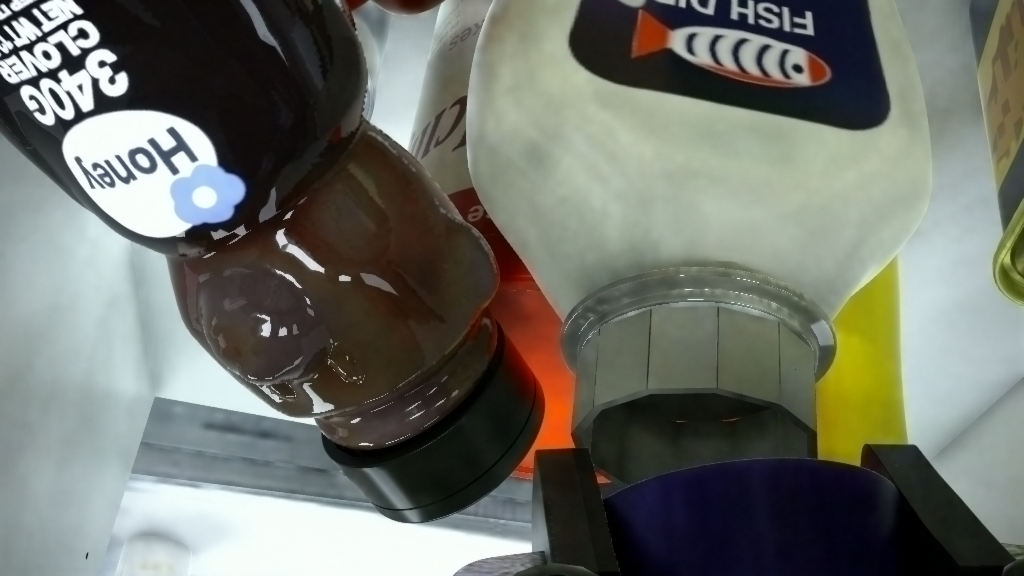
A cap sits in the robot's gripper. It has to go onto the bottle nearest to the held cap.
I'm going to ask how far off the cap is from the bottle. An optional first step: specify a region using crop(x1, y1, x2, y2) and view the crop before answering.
crop(474, 26, 1024, 576)
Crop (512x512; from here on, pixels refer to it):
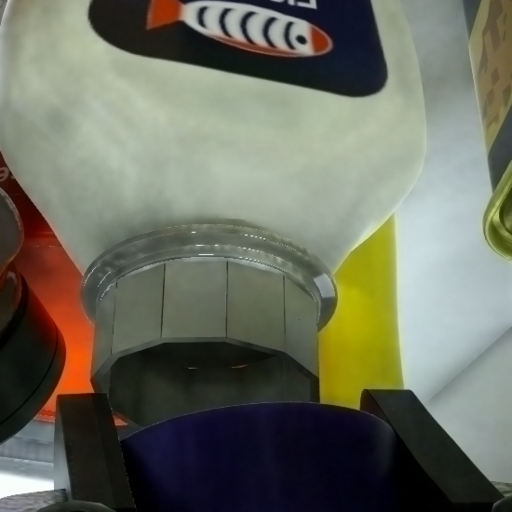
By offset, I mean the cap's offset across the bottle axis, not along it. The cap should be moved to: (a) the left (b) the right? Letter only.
a
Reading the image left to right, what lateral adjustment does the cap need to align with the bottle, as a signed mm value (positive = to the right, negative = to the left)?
-6.2 mm
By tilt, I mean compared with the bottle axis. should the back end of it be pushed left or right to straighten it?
left
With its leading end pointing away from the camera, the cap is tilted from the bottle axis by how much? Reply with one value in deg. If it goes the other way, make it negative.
-4
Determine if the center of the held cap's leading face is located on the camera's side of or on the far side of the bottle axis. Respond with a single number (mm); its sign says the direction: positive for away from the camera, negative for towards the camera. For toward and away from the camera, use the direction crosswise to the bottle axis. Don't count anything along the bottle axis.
-7.0
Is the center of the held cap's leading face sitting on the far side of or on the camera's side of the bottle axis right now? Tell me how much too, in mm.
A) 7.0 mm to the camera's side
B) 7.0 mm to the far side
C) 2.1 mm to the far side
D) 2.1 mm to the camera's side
A
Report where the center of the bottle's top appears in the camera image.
(204, 393)
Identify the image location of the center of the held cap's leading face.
(245, 454)
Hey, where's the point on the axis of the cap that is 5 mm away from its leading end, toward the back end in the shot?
(250, 489)
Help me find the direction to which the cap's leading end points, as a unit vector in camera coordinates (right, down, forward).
[-0.02, -0.86, 0.51]
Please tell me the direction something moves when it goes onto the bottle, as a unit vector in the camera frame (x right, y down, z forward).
[0.11, -0.82, 0.56]
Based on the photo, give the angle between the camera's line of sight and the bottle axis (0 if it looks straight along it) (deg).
63 degrees
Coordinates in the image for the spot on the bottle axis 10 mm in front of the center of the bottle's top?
(202, 454)
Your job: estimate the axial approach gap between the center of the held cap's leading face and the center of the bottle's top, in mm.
12.9 mm
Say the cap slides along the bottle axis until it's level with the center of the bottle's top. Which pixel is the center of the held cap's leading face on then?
(246, 373)
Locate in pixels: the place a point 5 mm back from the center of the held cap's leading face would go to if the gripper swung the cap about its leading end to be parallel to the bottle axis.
(245, 488)
